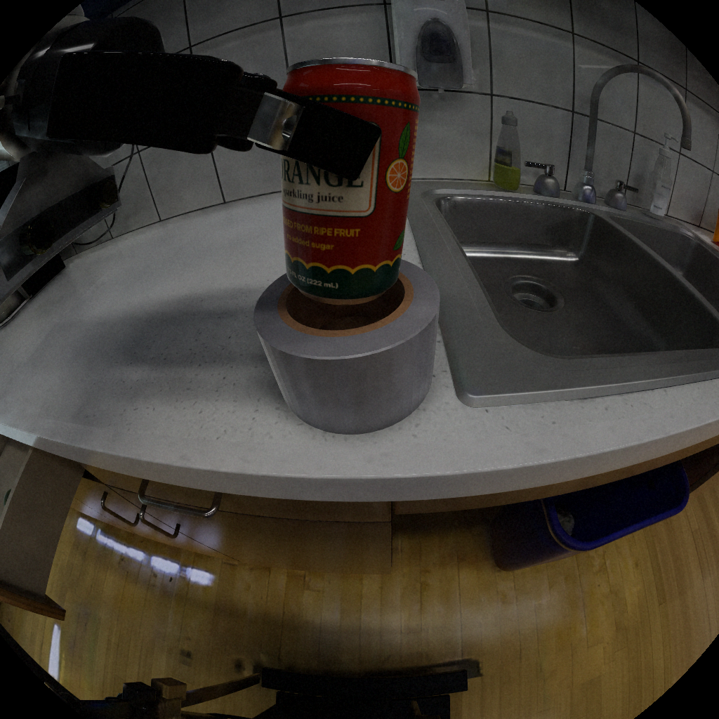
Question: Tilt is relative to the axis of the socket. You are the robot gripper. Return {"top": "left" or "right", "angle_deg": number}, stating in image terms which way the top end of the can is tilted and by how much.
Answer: {"top": "right", "angle_deg": 8.5}

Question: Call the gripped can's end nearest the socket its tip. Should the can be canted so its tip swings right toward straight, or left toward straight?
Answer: Right

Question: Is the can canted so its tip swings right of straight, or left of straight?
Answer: Left

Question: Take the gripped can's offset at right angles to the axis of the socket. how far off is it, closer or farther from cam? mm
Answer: farther, 2.9 mm

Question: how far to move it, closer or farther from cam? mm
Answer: closer, 2.9 mm

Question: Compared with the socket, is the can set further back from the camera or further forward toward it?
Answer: Further back
